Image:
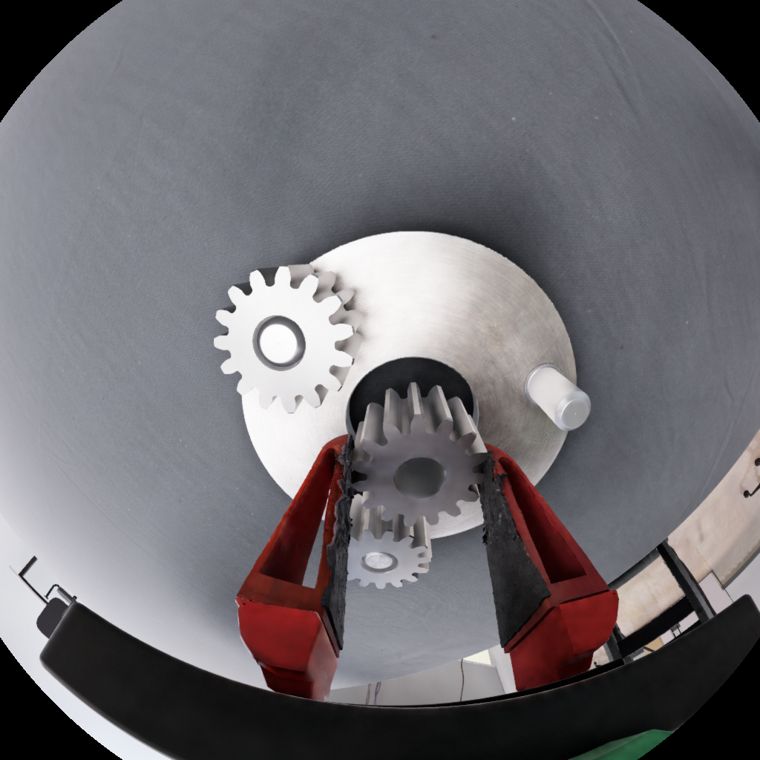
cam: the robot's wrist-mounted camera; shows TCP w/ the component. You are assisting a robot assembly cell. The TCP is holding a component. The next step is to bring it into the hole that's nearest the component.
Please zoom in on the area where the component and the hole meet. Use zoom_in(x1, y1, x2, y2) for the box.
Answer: zoom_in(290, 280, 520, 510)
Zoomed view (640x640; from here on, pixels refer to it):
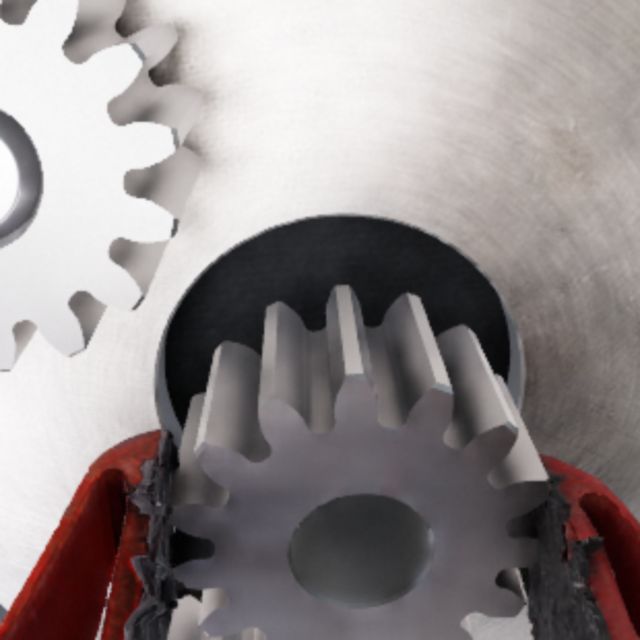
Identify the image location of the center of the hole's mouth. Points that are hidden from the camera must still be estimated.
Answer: [341, 394]
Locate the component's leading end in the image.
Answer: [349, 435]
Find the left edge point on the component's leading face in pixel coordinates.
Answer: [190, 451]
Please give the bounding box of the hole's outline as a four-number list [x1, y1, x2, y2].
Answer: [158, 219, 521, 539]
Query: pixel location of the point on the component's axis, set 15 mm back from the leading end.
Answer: [356, 499]
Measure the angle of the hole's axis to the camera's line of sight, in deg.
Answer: 28
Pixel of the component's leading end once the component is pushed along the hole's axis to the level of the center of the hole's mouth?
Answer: [346, 411]
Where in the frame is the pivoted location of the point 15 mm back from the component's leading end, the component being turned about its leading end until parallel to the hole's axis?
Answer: [356, 501]
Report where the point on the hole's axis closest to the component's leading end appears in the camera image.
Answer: [343, 418]
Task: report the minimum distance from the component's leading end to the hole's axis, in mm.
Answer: 3
